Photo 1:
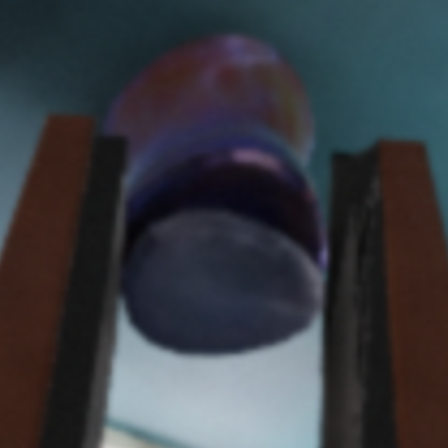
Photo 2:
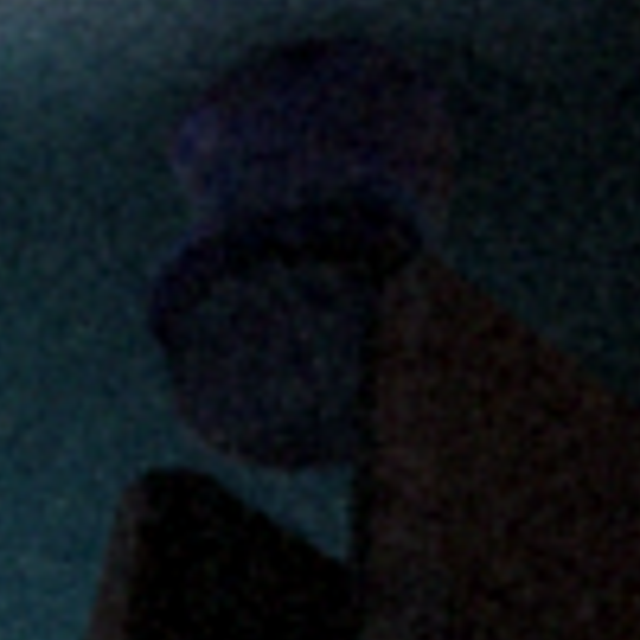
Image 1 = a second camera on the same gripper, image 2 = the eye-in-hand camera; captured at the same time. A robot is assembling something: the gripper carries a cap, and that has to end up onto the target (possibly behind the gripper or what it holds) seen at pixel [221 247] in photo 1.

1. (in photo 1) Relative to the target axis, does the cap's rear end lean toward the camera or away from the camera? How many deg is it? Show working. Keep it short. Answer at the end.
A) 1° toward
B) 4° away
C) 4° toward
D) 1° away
If it were straight, the cap would be seen about 44° from end-on
It's seen about 48° from end-on
Its rear end leans 48 - 44 = 4° away from the camera, so its leading end points toward the camera
Answer: B
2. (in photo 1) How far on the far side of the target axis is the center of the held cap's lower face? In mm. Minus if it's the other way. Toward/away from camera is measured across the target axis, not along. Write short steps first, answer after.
Photo 1: leading end at [219, 281], target at [221, 247]
Photo 2: leading end at [301, 369], target at [303, 328]
Let g be the gap along the axis, d the offset away from photo 1's camera, and s the offset to the right in photo 1
s ≈ -0.4 mm
In photo 1 it looks 3.3 mm out along the axis: 0.68 g + 0.73 d = 3.3
In photo 2 it looks 3.0 mm out along the axis: 0.71 g - 0.36 d + 0.6 s = 3.0
Solving: g = 4.7 mm, d = 0.2 mm
Answer: +0.2
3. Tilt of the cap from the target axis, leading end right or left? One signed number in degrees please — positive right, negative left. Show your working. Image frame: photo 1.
Leading end at [219, 281]
10 mm back along its center line: [213, 365]
If it were straight, that would be at [223, 360]
The difference has a component of 10.4 px left
At about 10.87 px/mm, that's 10.4 / 10.87 = 1.0 mm
Its rear end leans asin(1.0 / 10) = 6° that way, so its leading end points right
Answer: +6
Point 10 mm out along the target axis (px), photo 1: [226, 321]
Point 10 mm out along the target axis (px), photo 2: [294, 425]
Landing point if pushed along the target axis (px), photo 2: [305, 324]
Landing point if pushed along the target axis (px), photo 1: [217, 248]
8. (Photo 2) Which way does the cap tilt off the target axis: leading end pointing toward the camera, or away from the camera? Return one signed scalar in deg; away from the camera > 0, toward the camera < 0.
+6
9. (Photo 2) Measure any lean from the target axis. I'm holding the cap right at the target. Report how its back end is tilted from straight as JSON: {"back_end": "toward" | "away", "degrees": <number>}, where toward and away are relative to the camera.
{"back_end": "toward", "degrees": 6}
